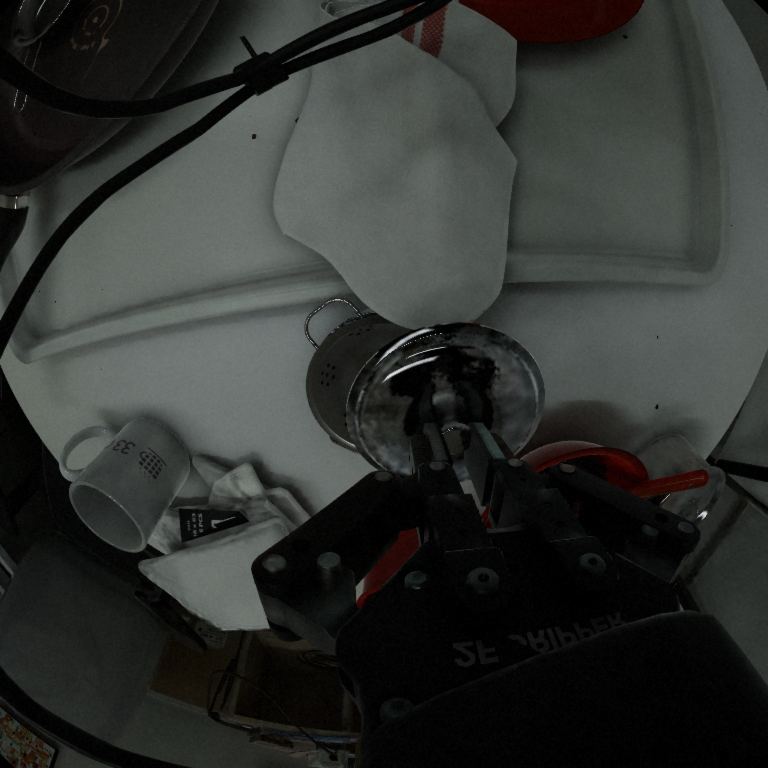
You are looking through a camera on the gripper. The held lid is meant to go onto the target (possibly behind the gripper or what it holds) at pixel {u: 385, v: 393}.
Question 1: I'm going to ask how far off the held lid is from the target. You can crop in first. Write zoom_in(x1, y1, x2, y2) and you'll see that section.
zoom_in(210, 120, 630, 540)
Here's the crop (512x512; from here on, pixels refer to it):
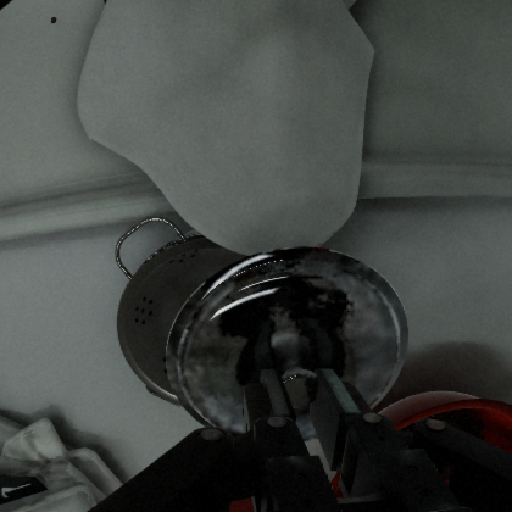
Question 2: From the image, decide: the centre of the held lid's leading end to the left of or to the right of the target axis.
right
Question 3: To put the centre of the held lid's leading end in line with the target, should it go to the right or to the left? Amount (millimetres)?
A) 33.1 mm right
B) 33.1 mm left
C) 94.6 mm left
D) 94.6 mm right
B
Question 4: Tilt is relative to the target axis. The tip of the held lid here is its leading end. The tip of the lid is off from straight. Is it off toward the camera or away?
toward
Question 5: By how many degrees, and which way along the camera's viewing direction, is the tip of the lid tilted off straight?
6.4° toward the camera
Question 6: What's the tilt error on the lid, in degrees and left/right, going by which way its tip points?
1.7° left
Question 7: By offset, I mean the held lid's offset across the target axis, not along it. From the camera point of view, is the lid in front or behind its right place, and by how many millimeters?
In front, 13.0 mm
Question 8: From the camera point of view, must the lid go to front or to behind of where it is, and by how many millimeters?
To behind, 13.0 mm
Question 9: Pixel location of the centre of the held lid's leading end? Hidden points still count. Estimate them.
(290, 361)
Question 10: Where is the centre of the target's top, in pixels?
(213, 333)
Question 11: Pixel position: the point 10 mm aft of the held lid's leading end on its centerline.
(295, 377)
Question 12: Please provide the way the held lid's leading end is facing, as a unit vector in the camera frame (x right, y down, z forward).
[-0.02, -0.54, 0.84]
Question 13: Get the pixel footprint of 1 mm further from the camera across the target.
1.7
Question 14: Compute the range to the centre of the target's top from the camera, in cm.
22.8 cm
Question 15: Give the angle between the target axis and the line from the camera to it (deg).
28.3
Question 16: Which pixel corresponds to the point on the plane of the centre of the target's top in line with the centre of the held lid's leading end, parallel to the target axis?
(277, 304)
